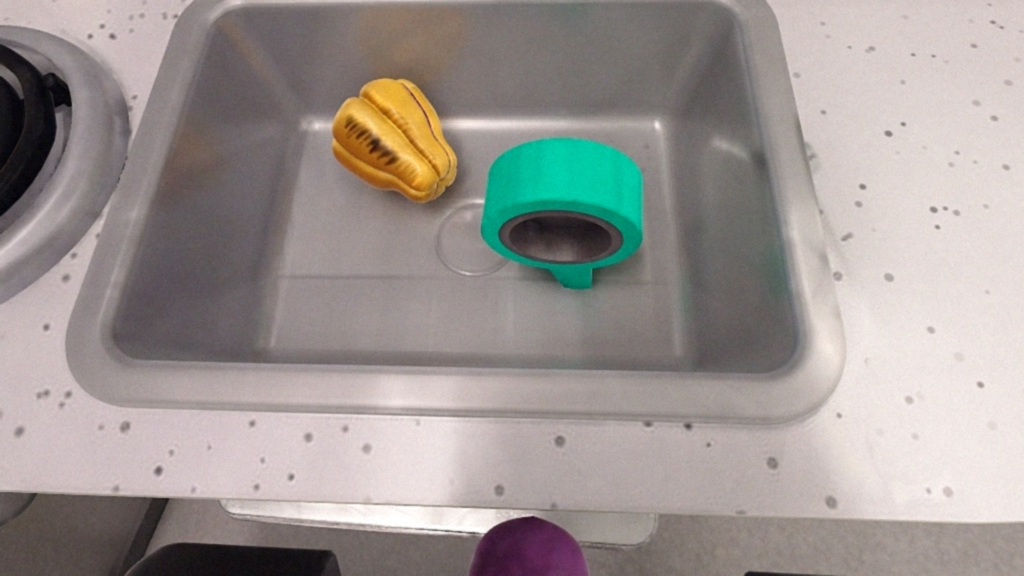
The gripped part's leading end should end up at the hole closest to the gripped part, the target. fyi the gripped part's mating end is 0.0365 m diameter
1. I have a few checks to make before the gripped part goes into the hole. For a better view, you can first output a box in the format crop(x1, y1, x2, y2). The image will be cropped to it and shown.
crop(340, 76, 840, 576)
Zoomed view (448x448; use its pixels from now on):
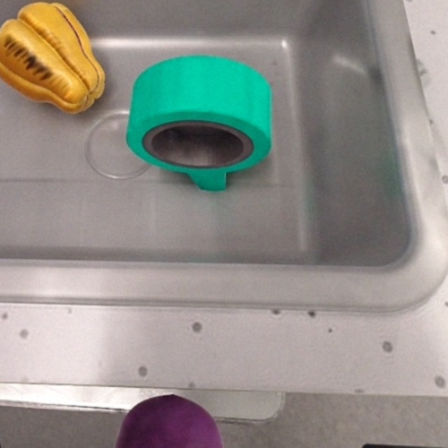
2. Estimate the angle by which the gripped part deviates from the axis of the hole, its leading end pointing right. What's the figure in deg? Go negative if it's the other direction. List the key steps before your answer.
Leading end at (173, 394)
10 mm back along its center line: (170, 426)
If it were straight, that would be at (170, 426)
The difference has a component of 0.3 px right
At about 2.94 px/mm, that's 0.3 / 2.94 = 0.1 mm
Its back end leans asin(0.1 / 10) = 1° that way, so its leading end points left
So: -1
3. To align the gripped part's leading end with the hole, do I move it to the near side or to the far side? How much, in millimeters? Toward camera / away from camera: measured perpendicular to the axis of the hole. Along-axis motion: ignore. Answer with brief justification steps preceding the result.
Leading end at (173, 394), hole at (196, 147)
Gap along the axis ≈ 95.5 mm
Pushed straight in, it lands at (191, 146)
Its miss has a component of 0.7 px to the near side
Scale that way ≈ 1.02 px/mm
Offset = 0.7 / 1.02 = 0.7 mm
So: Far side, 0.7 mm
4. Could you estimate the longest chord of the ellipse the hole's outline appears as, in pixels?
93 px
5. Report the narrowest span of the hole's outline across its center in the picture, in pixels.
40 px
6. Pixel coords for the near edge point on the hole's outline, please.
(198, 125)
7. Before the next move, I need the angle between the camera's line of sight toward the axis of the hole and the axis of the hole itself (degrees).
65°
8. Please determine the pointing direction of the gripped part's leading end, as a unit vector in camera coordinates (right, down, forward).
[0.09, -0.94, 0.32]
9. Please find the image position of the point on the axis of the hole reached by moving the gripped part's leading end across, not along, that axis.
(179, 394)
